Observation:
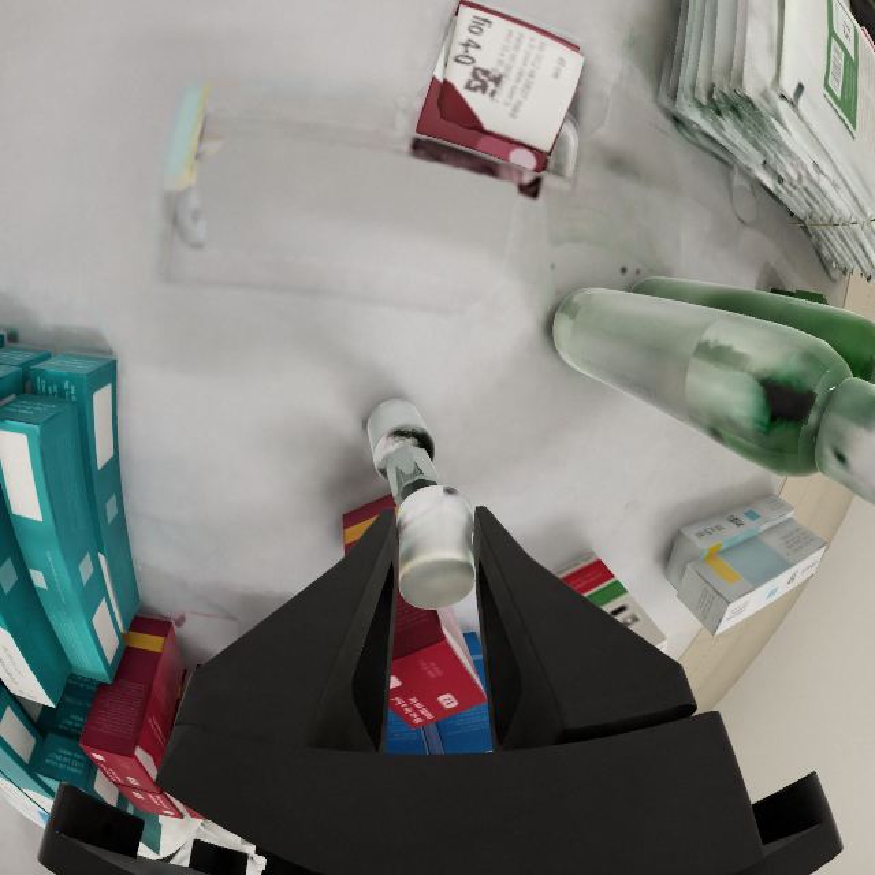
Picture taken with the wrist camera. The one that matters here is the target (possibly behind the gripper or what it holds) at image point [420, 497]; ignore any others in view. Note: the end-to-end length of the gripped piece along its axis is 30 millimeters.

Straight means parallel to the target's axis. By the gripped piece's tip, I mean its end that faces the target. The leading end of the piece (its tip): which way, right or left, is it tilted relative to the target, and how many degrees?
Right, 10.9°
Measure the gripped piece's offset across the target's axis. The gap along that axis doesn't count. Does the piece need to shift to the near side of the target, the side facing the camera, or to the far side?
far
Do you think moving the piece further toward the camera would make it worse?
Yes
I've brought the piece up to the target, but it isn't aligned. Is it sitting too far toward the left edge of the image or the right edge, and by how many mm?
The right edge, 1.8 mm
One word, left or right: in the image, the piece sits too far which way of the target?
right
